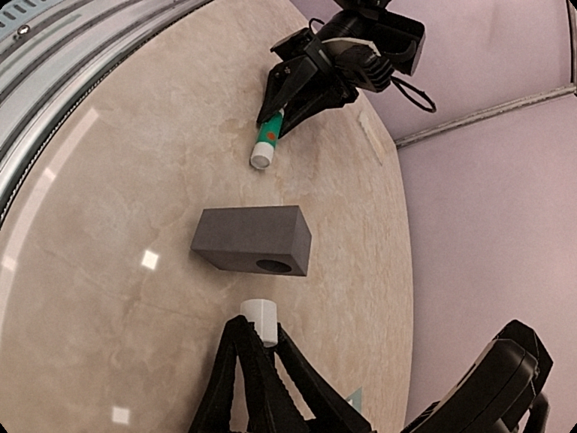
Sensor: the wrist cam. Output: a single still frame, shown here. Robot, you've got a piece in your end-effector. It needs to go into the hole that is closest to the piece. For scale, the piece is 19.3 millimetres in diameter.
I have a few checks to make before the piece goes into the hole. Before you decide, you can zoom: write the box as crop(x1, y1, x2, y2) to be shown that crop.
crop(210, 240, 320, 350)
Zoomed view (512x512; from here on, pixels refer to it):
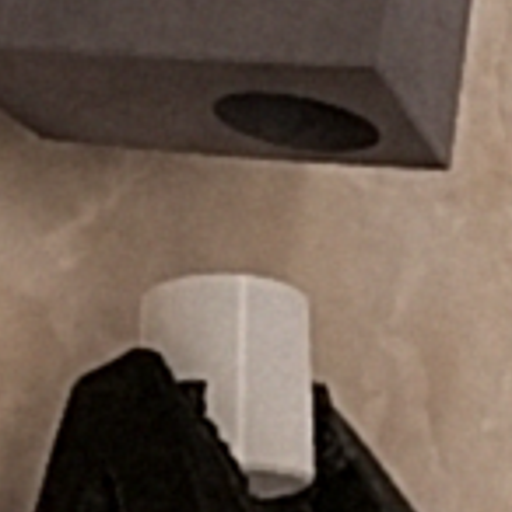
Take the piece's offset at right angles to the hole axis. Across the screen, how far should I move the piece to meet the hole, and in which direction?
4.2 mm to the right
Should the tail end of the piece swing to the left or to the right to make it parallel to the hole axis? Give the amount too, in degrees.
10.4° left
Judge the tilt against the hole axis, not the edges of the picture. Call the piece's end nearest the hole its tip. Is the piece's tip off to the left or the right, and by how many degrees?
The left, 10.4°
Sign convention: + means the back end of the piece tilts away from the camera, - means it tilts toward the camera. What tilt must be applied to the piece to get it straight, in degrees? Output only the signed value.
+12.7
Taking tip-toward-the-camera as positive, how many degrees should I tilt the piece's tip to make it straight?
12.7 degrees
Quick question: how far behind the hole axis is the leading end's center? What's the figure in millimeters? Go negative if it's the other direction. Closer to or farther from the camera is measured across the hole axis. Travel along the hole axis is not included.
1.8
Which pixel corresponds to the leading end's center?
x=225, y=305
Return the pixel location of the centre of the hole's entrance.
x=295, y=124
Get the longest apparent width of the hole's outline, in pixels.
171
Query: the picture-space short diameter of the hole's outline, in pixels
52
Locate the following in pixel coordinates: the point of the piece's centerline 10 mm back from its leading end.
x=225, y=385
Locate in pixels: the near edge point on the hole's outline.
x=302, y=96
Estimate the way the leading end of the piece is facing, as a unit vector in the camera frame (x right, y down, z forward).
[-0.06, -0.75, 0.66]
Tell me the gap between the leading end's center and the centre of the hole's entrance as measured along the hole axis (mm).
23.5
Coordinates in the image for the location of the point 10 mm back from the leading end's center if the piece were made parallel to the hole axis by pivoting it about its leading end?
x=209, y=386
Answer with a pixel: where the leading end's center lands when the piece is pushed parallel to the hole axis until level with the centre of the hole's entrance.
x=261, y=121
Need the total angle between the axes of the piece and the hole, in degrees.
16.4
